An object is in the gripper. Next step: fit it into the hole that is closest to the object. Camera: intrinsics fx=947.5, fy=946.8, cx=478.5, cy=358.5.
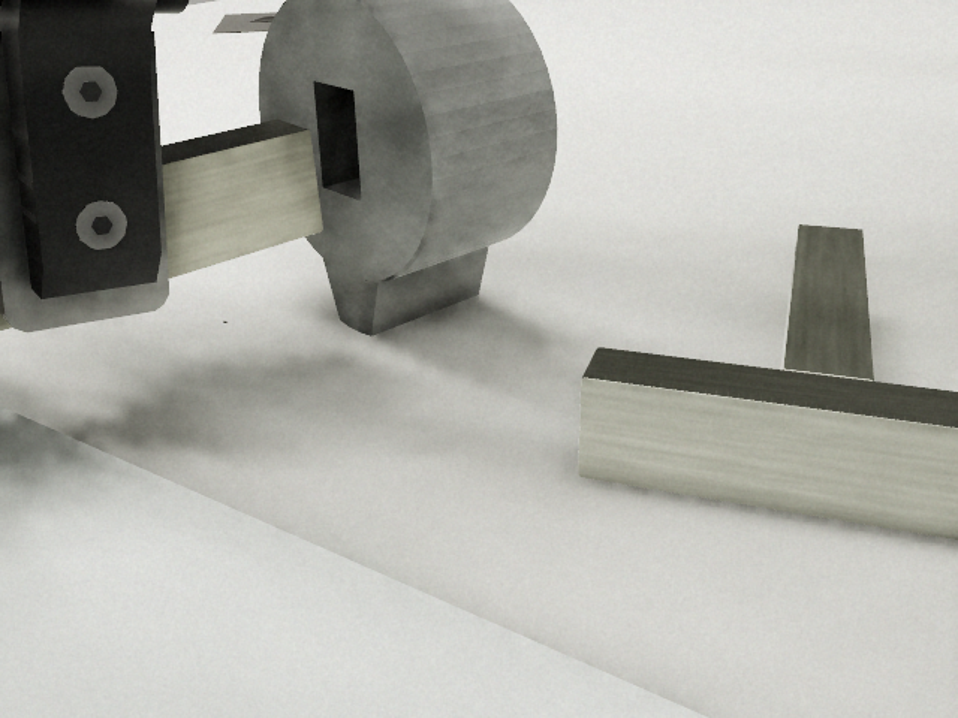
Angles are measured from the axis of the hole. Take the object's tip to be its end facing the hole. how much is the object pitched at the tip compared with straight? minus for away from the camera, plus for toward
+4°
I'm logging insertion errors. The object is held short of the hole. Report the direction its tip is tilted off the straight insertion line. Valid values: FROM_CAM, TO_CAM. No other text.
TO_CAM
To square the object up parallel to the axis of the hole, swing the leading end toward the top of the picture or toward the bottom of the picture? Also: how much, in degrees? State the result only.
1 deg down
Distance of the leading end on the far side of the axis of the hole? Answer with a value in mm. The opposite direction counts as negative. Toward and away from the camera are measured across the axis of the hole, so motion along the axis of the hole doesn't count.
1.3
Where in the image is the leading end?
[302, 174]
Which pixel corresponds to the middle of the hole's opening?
[337, 141]
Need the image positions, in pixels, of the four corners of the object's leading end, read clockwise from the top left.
[279, 118], [311, 129], [324, 230], [294, 216]
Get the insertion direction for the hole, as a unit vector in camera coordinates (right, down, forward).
[0.73, -0.32, 0.61]
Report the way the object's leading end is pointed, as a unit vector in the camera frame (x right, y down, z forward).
[0.77, -0.34, 0.54]
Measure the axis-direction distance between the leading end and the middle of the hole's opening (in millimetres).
7.3
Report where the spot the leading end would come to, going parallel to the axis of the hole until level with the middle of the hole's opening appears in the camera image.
[339, 165]
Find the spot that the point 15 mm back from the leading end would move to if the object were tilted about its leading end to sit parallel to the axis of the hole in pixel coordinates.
[218, 195]
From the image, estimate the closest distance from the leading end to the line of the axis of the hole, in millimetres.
4.1
